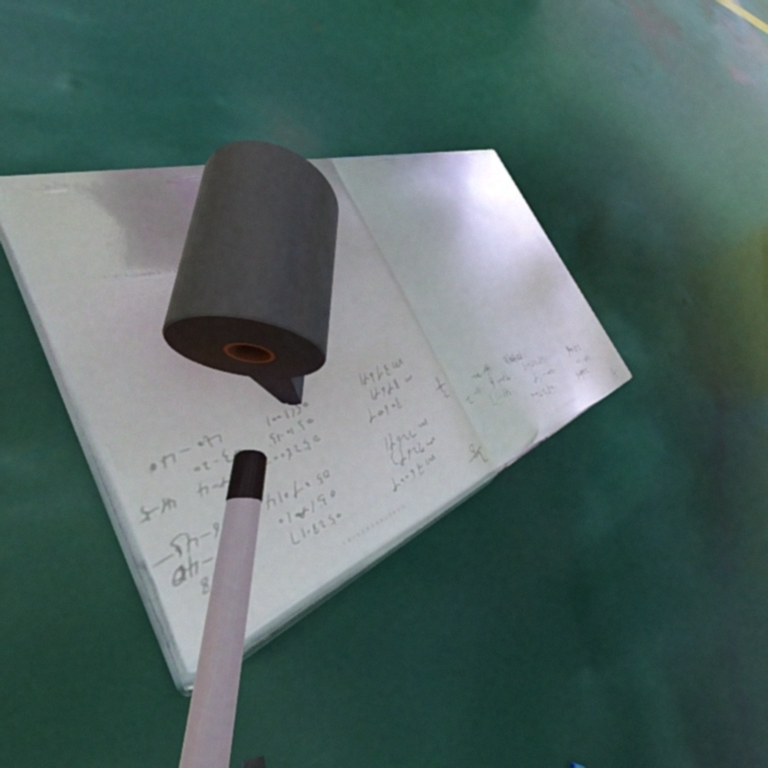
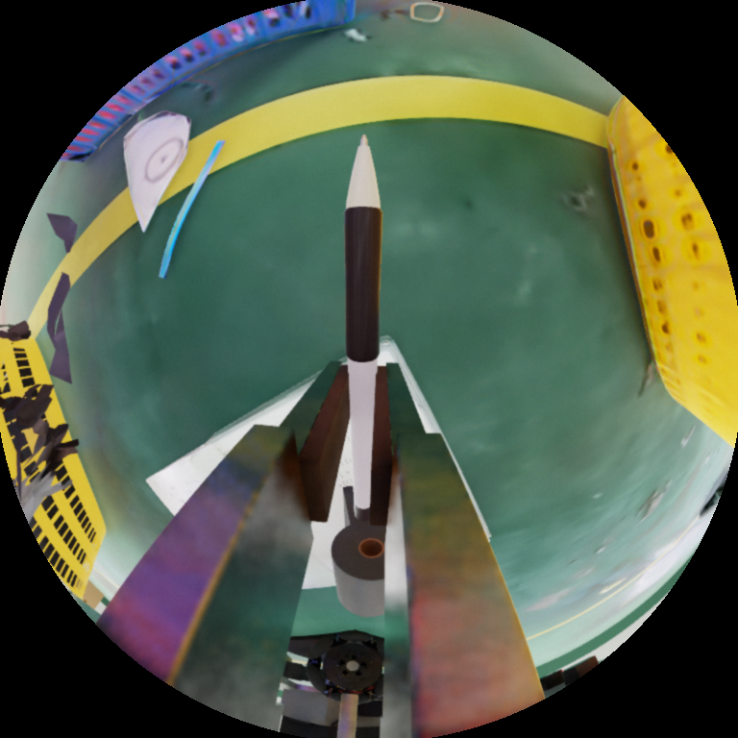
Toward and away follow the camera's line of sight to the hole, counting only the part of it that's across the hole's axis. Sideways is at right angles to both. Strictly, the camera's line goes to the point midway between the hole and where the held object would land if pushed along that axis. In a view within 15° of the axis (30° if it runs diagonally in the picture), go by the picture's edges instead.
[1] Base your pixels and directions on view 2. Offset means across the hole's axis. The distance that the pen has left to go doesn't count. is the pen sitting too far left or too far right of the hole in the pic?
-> too far left
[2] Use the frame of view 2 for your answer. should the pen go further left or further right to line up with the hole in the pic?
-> further right
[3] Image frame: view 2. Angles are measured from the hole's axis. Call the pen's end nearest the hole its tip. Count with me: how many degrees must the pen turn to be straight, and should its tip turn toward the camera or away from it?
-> 13 degrees, toward the camera.
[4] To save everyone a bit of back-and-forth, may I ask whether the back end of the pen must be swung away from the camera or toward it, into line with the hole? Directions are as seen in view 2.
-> Away
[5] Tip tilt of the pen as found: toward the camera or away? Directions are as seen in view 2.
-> As found, the tip is tilted 13° away from the camera.
